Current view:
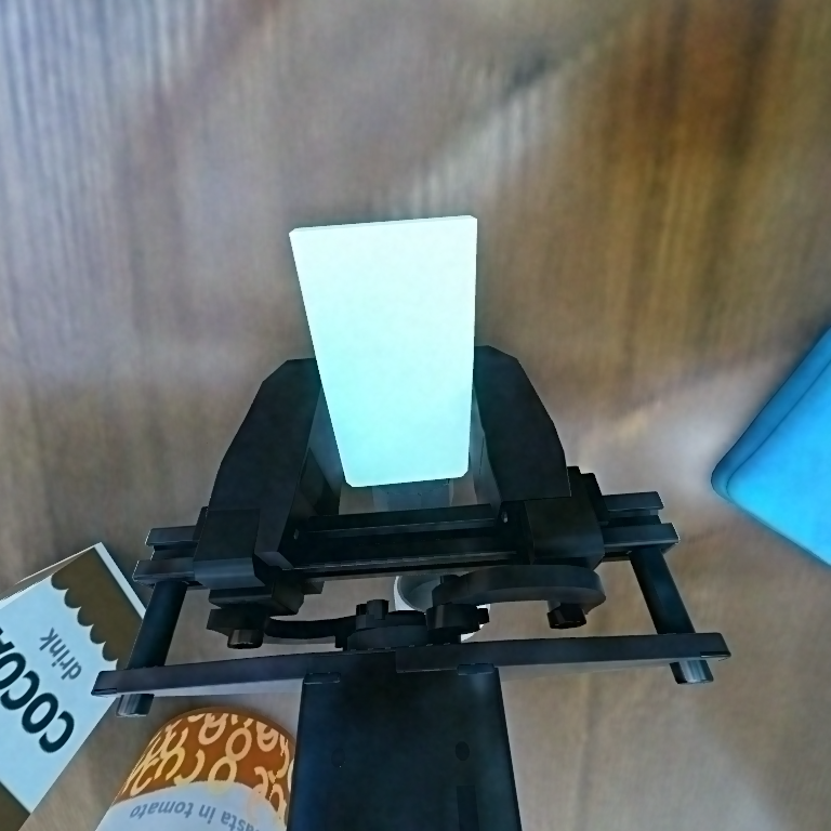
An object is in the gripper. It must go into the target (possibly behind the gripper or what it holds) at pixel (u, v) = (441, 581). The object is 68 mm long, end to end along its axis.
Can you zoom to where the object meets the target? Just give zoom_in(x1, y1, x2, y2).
zoom_in(200, 210, 680, 690)
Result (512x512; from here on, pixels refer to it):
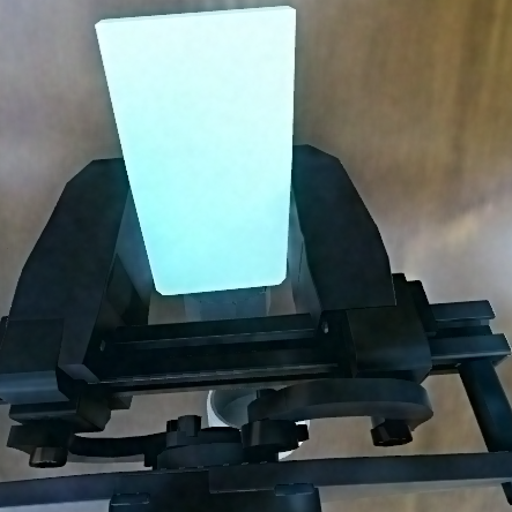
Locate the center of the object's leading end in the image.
(229, 308)
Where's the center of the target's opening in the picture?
(257, 396)
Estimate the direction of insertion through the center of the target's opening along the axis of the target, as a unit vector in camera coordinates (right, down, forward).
[0.07, 0.96, 0.28]
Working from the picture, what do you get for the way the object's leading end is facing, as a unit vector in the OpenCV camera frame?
[0.08, 0.96, 0.28]
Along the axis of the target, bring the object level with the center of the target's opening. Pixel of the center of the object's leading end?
(235, 390)
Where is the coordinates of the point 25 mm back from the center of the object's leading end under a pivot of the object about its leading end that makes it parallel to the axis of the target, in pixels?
(221, 216)
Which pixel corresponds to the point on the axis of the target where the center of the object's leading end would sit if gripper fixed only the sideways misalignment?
(252, 312)
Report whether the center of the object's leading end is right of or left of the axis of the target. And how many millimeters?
left, 5.9 mm
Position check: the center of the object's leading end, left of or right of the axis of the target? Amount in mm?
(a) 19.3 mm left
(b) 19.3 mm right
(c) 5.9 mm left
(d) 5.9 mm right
c
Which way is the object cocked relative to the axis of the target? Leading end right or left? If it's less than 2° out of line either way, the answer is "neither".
neither
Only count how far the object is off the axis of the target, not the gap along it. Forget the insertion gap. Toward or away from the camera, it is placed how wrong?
Too far away from the camera
